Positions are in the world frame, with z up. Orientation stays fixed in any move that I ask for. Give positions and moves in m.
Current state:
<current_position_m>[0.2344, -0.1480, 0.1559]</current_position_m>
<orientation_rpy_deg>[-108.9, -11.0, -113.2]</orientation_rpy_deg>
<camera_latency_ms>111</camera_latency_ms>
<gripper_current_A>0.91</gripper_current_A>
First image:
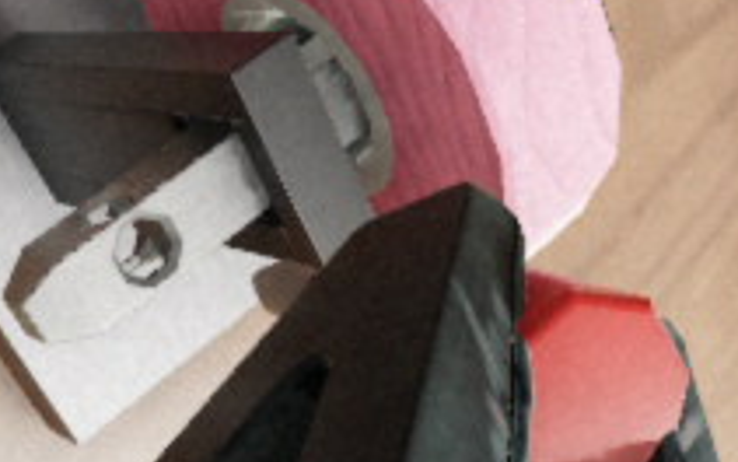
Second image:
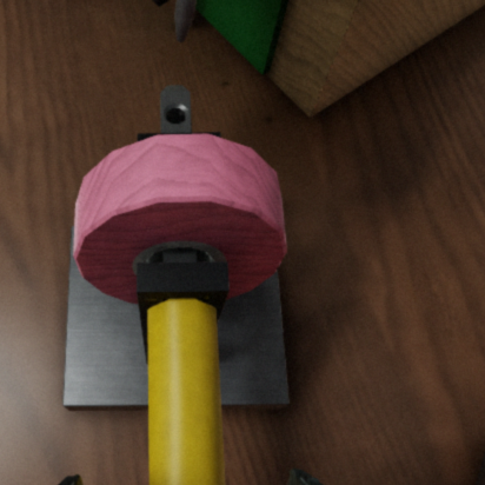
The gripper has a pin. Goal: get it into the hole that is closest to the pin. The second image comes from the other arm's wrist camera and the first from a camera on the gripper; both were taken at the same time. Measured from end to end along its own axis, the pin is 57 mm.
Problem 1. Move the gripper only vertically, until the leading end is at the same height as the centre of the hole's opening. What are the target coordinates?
[0.2344, -0.1480, 0.1305]
